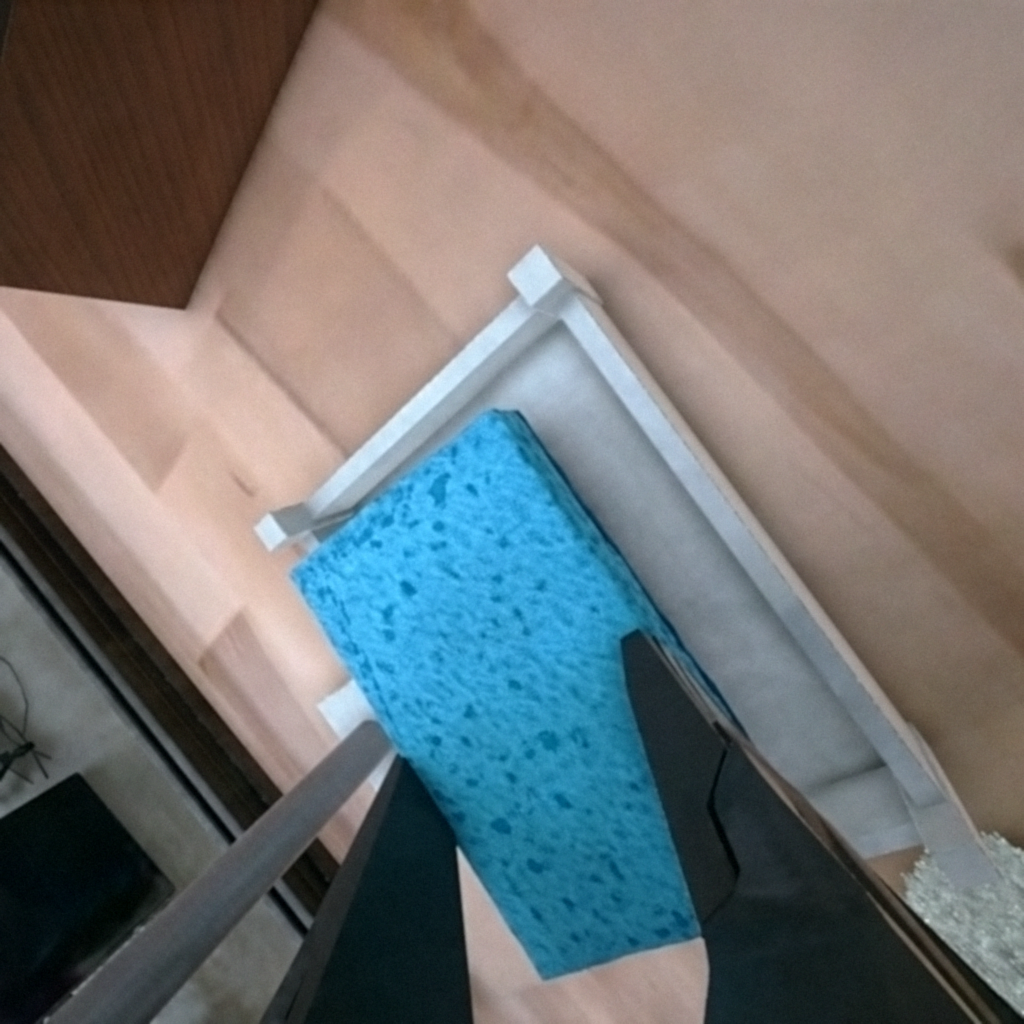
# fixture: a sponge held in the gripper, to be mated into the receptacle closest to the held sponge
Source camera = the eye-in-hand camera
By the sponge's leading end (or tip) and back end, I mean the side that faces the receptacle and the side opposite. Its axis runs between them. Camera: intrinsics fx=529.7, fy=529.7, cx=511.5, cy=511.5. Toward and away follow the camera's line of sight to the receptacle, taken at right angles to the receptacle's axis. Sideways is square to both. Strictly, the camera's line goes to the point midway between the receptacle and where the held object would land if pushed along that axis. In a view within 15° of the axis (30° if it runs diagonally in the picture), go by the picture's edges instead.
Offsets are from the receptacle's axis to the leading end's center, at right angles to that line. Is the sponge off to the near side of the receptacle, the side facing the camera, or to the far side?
far
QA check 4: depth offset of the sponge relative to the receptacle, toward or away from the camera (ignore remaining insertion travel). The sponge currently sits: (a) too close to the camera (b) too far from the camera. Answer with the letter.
b
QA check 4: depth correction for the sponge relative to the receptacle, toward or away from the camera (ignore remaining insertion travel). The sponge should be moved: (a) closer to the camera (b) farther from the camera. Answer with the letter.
a
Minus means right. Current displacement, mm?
1.4 mm
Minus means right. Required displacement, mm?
-1.4 mm
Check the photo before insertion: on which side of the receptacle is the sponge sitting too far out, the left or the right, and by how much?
The left, 1.4 mm
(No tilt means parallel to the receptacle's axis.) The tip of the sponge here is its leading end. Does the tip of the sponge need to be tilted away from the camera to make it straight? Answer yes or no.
no
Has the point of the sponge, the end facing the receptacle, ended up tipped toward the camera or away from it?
Away from it
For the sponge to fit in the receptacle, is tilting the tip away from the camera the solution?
No
